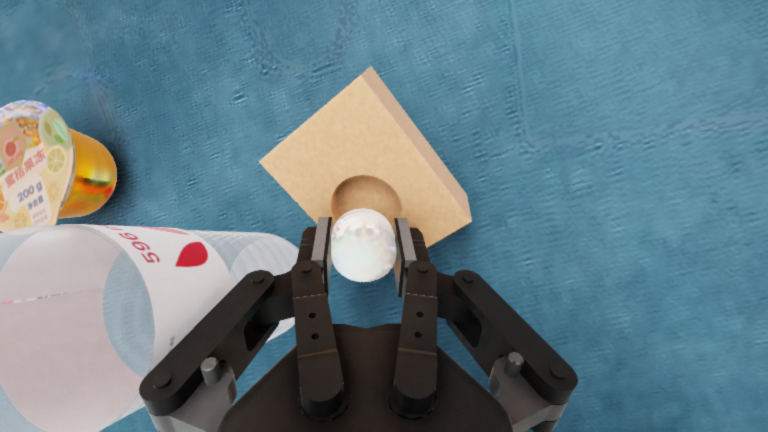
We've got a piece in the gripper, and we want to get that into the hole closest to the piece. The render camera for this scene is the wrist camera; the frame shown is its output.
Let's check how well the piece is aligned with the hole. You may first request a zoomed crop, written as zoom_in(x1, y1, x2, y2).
zoom_in(270, 180, 430, 340)
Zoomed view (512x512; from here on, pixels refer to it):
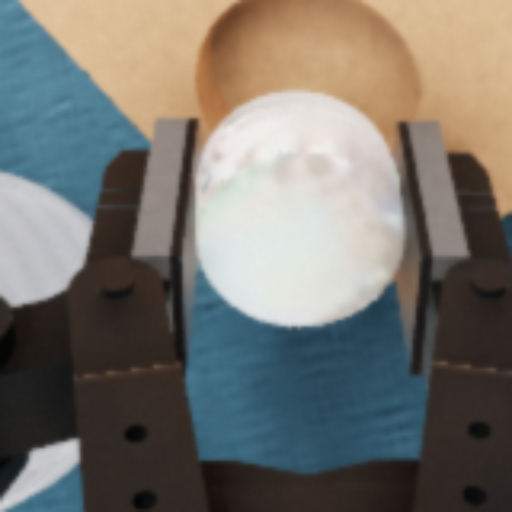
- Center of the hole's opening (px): (307, 91)
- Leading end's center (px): (296, 179)
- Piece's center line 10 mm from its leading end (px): (298, 210)
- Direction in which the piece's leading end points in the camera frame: [-0.08, -0.43, 0.90]
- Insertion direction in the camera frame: [0.11, -0.46, 0.88]
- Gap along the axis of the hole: 13.8 mm
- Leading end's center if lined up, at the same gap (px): (294, 130)
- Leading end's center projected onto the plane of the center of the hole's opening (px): (309, 138)
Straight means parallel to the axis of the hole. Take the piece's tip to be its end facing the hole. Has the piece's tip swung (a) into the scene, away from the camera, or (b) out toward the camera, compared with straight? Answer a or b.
a
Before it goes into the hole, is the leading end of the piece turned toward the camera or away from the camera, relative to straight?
away
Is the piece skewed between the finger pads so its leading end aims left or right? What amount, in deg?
1° left
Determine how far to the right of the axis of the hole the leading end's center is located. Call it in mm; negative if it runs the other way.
2.7
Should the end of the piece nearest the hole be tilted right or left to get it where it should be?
right
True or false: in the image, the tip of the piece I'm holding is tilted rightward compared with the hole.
False
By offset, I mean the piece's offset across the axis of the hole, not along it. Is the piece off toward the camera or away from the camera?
away from the camera
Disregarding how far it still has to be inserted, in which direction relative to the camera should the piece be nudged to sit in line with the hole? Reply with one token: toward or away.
toward
